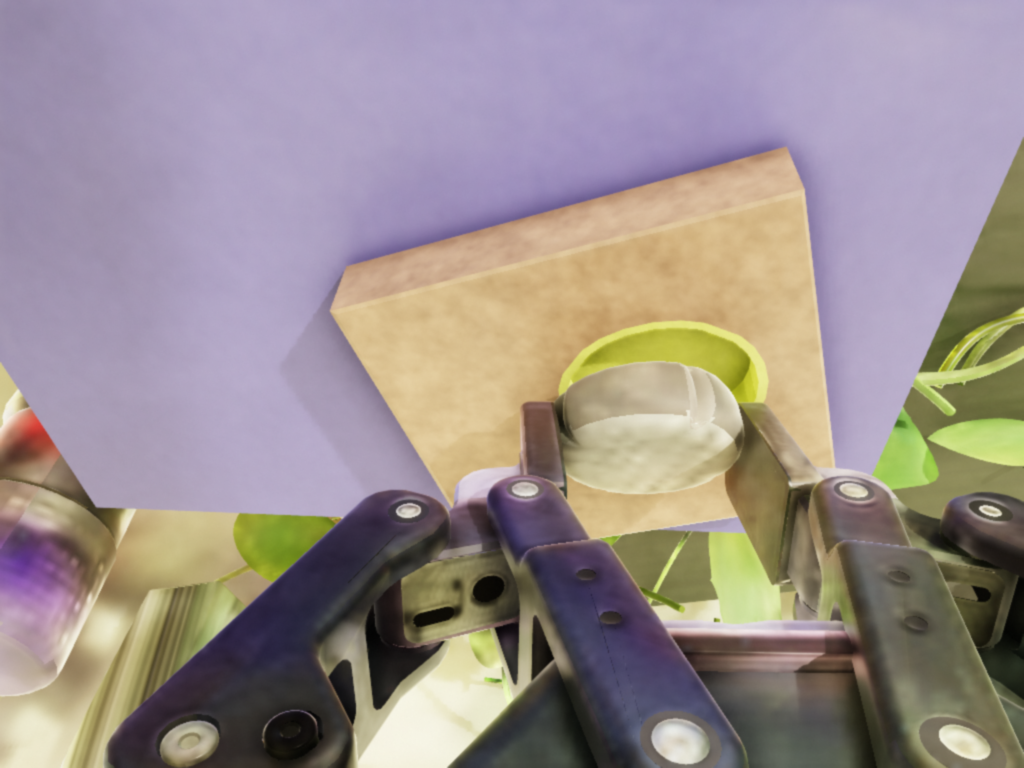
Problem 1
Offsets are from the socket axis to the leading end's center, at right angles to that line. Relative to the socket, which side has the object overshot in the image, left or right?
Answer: Left

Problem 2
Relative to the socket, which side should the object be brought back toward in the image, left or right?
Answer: Right

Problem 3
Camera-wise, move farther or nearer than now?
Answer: Farther

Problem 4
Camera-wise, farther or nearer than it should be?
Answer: Nearer

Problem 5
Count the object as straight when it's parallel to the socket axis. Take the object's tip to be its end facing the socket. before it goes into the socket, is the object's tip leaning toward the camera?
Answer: yes
